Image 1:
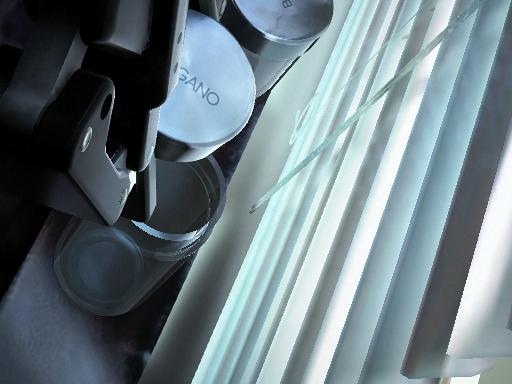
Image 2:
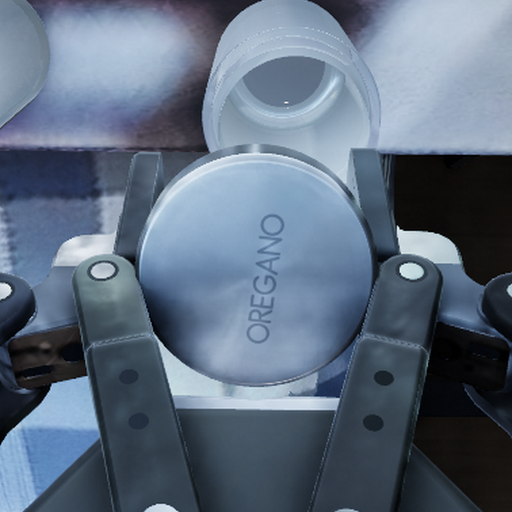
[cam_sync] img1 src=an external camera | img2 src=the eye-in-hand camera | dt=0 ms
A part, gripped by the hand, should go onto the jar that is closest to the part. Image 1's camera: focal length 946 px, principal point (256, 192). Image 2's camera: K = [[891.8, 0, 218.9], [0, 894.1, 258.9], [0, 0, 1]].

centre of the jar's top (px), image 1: (171, 184)
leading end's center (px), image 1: (169, 92)
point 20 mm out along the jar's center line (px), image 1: (191, 160)
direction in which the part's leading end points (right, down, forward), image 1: [-0.47, 0.32, 0.82]
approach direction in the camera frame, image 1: [-0.38, 0.37, 0.85]
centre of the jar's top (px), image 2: (293, 132)
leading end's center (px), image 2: (255, 256)
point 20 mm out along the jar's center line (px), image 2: (297, 156)
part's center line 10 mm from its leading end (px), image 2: (256, 270)
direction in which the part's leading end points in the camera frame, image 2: [0.03, -0.28, 0.96]
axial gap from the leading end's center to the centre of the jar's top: 33.9 mm
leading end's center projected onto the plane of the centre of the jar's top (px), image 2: (255, 201)
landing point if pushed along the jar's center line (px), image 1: (137, 140)
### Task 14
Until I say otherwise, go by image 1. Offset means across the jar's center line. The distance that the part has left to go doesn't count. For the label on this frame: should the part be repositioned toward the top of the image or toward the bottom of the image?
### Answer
Bottom
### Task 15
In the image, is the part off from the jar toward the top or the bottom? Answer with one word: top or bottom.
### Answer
top
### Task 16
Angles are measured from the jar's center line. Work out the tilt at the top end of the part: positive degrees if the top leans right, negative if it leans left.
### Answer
+6°
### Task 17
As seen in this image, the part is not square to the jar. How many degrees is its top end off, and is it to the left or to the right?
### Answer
6 degrees, to the right
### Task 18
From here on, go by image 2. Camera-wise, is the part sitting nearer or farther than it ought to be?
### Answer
farther
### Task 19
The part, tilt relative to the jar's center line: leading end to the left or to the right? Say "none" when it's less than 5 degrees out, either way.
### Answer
none
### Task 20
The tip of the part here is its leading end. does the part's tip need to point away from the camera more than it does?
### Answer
no
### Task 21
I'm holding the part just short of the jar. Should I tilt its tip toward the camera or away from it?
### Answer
Toward the camera.
